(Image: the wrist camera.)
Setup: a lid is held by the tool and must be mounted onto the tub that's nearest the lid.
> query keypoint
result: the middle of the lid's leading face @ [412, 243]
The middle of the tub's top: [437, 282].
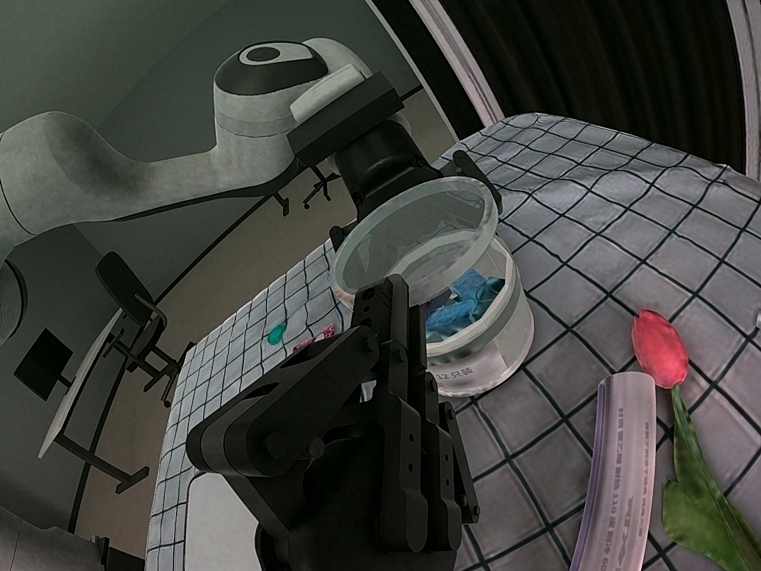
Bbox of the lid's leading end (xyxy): [338, 188, 498, 315]
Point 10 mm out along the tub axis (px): [430, 271]
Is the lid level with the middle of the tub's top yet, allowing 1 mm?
No
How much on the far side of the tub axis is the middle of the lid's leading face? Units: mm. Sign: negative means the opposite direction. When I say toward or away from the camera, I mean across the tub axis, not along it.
-1.3
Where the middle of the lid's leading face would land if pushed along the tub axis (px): [439, 282]
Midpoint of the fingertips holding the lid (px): [391, 306]
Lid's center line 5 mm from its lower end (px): [408, 236]
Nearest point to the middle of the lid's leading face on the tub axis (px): [411, 242]
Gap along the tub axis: 33.9 mm
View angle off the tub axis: 52 degrees
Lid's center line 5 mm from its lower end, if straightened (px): [407, 236]
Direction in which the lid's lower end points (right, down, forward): [0.52, 0.66, 0.54]
